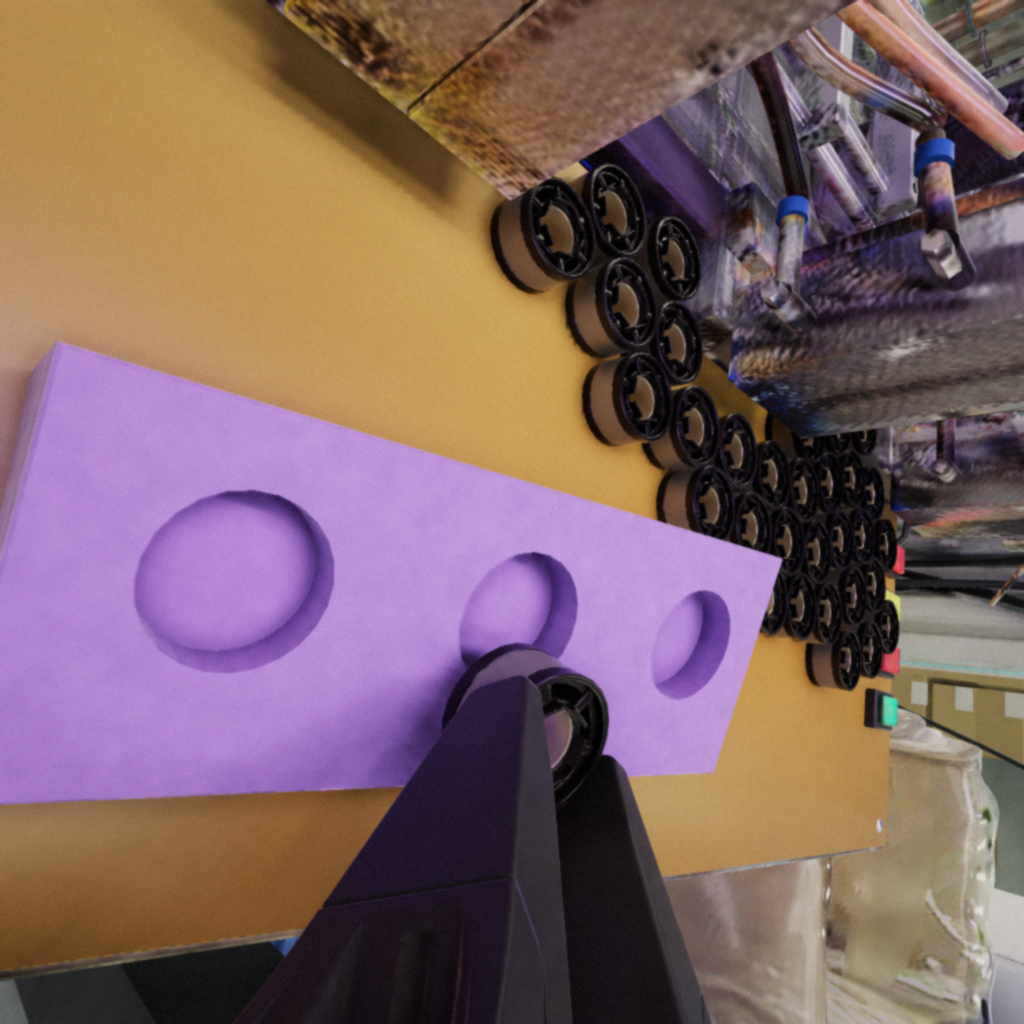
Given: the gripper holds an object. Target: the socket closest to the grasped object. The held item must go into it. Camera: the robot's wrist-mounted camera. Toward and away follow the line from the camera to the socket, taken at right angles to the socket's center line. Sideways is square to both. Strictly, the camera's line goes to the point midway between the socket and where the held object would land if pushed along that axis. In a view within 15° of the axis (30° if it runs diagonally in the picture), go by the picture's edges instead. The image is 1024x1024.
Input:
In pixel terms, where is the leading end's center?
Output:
(503, 710)

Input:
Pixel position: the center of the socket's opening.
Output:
(521, 622)

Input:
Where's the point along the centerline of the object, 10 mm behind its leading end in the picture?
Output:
(537, 737)

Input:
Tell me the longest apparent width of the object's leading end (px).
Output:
148 px

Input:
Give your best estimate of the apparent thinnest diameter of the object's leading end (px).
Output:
103 px

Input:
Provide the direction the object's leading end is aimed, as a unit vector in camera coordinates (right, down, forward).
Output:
[-0.57, -0.21, 0.79]

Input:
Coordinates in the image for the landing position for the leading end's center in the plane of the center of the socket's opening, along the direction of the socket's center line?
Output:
(488, 697)

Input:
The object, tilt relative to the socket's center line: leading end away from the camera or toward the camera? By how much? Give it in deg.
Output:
Toward, 1 deg

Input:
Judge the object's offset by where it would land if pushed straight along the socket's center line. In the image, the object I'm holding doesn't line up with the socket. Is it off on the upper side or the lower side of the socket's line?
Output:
lower
